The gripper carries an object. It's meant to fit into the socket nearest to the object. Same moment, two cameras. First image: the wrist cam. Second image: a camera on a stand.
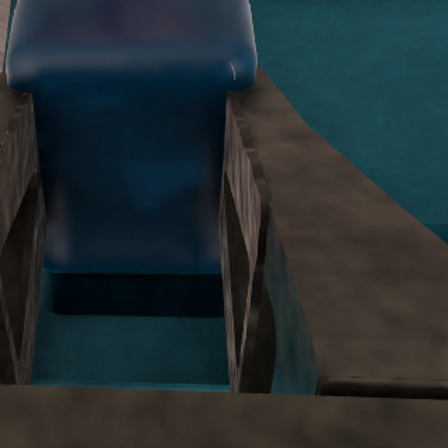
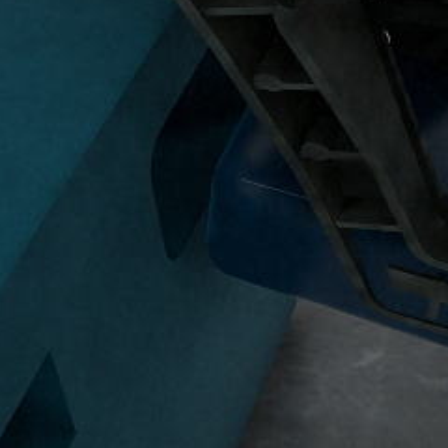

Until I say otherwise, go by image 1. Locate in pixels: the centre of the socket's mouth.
(137, 259)
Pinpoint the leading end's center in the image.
(134, 237)
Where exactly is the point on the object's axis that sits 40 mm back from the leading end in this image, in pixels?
(130, 63)
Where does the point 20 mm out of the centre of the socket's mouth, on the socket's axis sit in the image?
(136, 200)
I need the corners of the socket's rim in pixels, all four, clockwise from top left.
(42, 205), (236, 206), (243, 318), (33, 314)
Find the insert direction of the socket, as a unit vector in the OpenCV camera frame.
[0.09, 0.58, 0.81]
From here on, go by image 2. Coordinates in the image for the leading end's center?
(242, 142)
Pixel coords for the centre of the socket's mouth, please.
(205, 131)
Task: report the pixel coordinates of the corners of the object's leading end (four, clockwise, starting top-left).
(284, 22), (270, 117), (197, 265), (207, 172)
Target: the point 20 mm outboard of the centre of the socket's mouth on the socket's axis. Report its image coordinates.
(348, 150)
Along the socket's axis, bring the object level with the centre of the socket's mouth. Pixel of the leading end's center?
(208, 137)
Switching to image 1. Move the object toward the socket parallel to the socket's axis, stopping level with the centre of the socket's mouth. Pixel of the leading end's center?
(135, 251)
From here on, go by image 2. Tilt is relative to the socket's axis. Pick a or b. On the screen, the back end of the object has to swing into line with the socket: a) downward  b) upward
b
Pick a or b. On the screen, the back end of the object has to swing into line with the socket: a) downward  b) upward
b
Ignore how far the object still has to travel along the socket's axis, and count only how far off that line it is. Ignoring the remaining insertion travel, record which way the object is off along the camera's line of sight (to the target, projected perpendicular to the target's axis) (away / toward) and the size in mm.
Away, 1 mm
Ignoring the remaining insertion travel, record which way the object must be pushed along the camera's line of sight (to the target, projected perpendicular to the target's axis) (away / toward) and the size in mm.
Toward, 1 mm
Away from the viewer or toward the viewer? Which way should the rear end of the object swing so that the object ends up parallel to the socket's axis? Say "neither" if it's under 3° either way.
Toward
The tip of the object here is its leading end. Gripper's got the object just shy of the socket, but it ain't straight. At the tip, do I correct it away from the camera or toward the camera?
Away
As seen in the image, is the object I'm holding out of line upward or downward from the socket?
downward
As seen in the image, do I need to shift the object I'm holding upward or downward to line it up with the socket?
upward
